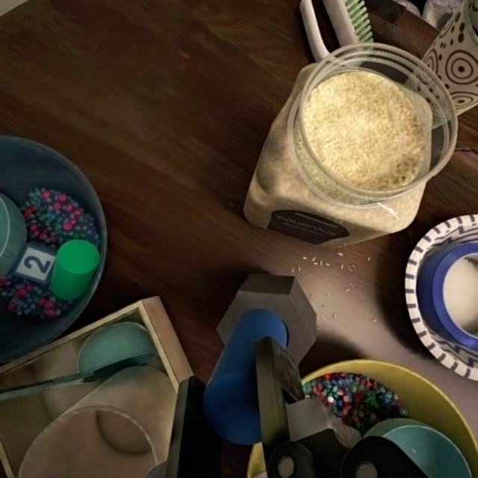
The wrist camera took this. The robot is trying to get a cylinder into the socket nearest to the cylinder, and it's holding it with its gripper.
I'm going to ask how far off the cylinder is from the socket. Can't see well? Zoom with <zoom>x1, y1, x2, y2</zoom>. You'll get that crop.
<zoom>170, 170, 440, 440</zoom>
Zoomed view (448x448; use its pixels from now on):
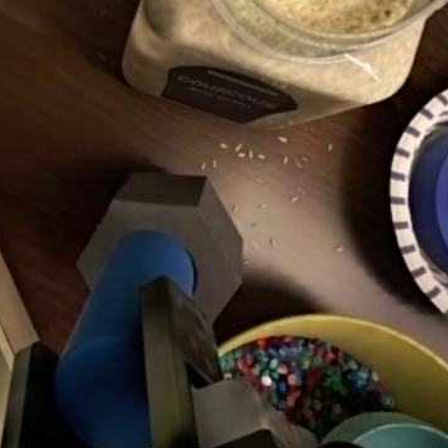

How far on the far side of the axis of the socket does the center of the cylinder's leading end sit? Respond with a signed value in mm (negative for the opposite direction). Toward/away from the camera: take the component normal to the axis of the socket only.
-17.3

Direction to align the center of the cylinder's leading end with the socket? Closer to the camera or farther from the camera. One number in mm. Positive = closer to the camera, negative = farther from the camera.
-17.3

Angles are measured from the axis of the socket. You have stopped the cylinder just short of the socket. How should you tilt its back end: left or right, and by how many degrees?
Left, 4°

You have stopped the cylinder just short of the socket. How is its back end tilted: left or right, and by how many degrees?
Right, 4°

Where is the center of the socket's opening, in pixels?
(154, 273)

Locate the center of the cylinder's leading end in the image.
(149, 269)

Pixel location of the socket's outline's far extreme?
(140, 308)

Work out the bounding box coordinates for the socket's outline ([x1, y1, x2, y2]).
[113, 233, 197, 313]

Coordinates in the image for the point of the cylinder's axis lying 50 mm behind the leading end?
(121, 370)

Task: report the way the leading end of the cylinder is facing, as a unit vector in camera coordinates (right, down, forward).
[0.20, -0.18, 0.96]

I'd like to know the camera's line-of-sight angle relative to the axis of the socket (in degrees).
29°

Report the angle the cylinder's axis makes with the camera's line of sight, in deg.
29°

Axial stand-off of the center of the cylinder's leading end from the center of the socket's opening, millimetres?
29.8 mm

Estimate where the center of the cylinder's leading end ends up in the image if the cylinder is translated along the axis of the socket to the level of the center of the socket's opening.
(164, 234)

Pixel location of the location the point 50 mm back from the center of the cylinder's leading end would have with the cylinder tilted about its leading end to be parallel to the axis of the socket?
(109, 366)

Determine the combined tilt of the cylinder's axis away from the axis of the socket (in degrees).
4°
